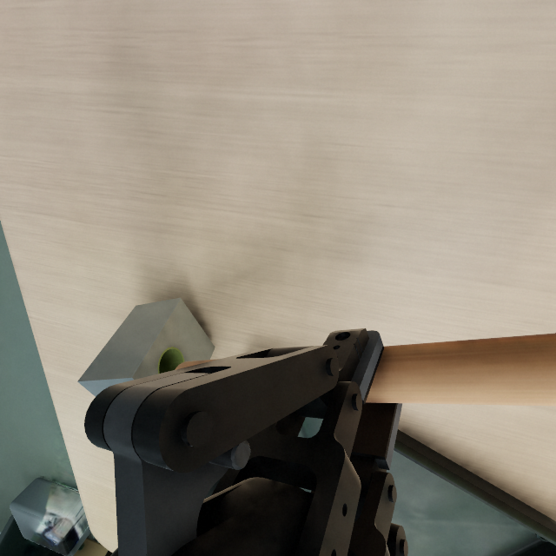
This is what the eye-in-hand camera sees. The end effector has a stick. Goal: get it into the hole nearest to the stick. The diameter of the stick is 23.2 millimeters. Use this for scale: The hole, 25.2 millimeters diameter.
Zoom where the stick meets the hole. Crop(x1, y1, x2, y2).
crop(100, 300, 230, 430)
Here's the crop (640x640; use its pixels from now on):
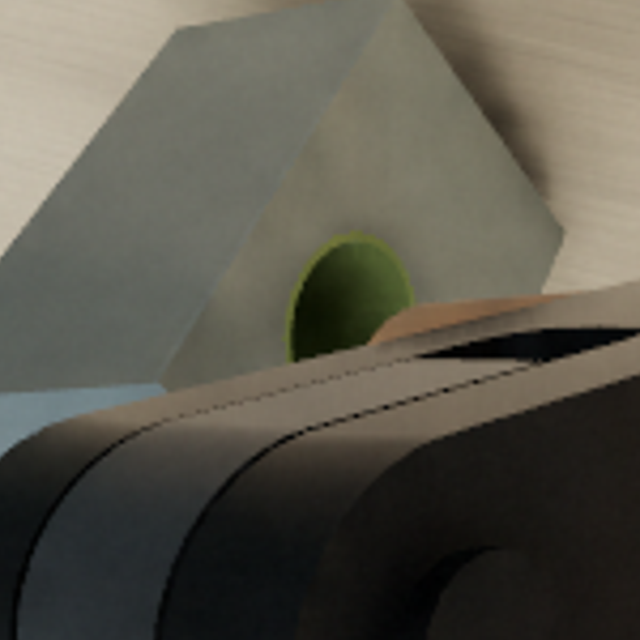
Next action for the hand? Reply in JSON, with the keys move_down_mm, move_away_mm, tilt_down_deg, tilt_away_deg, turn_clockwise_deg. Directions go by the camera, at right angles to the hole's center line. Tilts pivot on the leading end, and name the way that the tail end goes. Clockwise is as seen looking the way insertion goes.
{"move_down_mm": -8.9, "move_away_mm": 6.4, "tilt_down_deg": -1, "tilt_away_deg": 12, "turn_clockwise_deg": 0}
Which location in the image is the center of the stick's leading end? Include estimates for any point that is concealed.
(419, 393)
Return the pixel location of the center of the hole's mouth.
(355, 331)
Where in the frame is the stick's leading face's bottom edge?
(417, 486)
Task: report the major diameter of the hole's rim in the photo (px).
184 px
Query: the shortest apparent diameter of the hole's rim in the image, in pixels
120 px
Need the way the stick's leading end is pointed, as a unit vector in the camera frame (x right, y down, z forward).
[-0.83, 0.20, 0.52]
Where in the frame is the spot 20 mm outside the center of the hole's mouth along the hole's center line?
(471, 321)
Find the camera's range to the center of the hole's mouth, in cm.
23.4 cm
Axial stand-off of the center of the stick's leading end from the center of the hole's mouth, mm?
16.5 mm
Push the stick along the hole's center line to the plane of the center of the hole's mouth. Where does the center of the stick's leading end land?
(321, 399)
